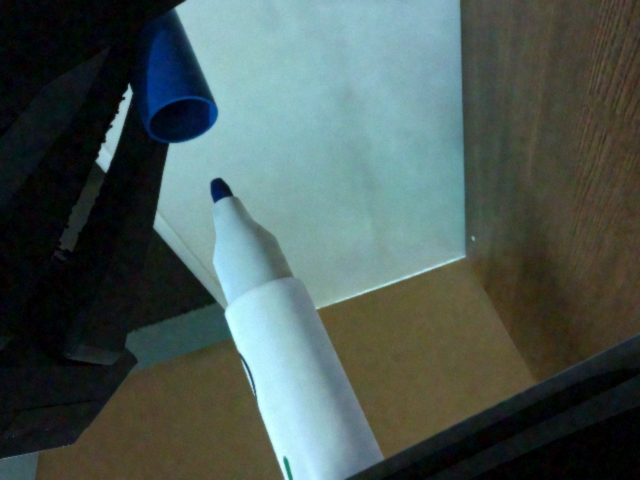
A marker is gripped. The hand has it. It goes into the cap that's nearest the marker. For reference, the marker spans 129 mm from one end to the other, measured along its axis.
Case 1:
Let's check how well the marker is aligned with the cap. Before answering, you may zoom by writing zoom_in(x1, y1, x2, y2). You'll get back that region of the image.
zoom_in(60, 20, 340, 300)
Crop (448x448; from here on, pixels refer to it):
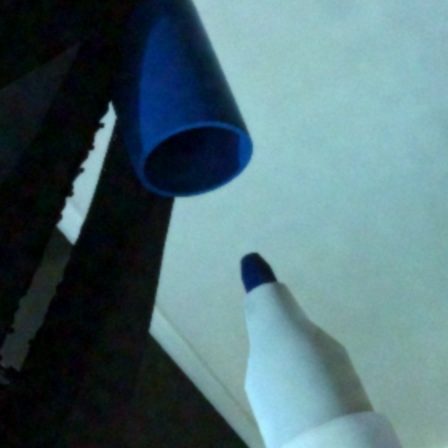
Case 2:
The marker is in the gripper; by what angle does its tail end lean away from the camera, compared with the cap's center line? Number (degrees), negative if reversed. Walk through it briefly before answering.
If it were straight, the marker would be seen about 62° from end-on
It's seen about 57° from end-on
Its tail end leans 62 - 57 = 5° nearer to the camera, so its leading end points further from the camera
Final answer: -5
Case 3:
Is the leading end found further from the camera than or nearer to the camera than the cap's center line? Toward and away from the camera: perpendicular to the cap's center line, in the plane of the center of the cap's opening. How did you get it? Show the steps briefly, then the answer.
Leading end at (248, 254), cap at (196, 161)
Gap along the axis ≈ 14.3 mm
Pushed straight in, it lands at (213, 164)
Its miss has a component of 7.9 px further from the camera
Scale that way ≈ 4.56 px/mm
Offset = 7.9 / 4.56 = 1.7 mm
Final answer: further
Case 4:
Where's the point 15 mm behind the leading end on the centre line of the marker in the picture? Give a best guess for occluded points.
(289, 353)
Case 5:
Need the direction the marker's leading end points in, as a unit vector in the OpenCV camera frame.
[-0.40, -0.84, 0.38]
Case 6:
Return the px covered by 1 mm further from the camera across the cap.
4.6
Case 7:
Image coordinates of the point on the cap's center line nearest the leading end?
(231, 253)
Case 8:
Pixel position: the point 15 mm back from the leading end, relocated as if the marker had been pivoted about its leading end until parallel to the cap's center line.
(288, 358)
